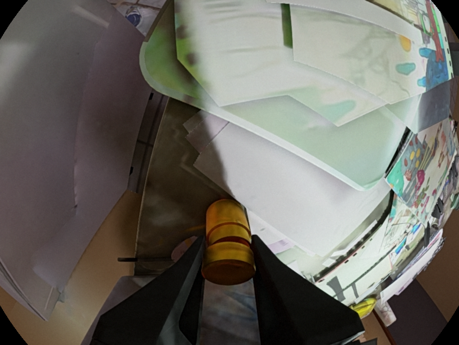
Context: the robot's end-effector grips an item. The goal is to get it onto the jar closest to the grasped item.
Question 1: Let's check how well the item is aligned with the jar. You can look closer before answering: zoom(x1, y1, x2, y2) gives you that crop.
zoom(200, 210, 300, 310)
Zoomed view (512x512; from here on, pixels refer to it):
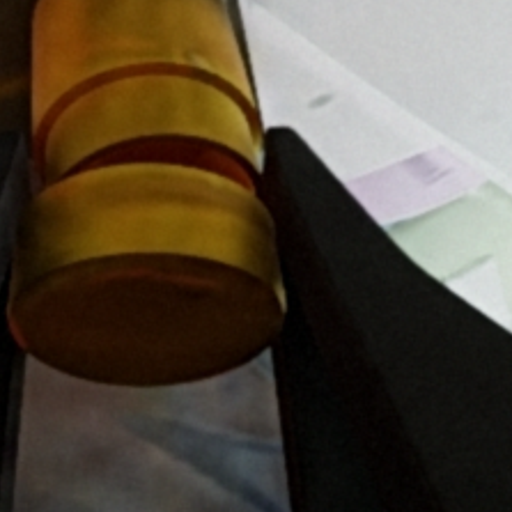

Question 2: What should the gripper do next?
Tilt the item's back end 5° right and 4° closer to the camera, pivoting on its leading end. Shift the item 1.8 mm right and 1.8 mm closer to the camera. Then slide it straight on.
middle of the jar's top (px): (157, 212)
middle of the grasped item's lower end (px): (145, 245)
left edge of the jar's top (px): (46, 225)
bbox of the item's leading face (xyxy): [16, 163, 275, 311]
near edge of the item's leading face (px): (132, 164)
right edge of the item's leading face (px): (275, 235)
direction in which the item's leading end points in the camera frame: [-0.01, -0.46, 0.89]
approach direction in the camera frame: [-0.10, -0.40, 0.91]
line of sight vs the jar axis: 48°
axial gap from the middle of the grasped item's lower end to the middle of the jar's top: 3.2 mm
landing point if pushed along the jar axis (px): (142, 224)
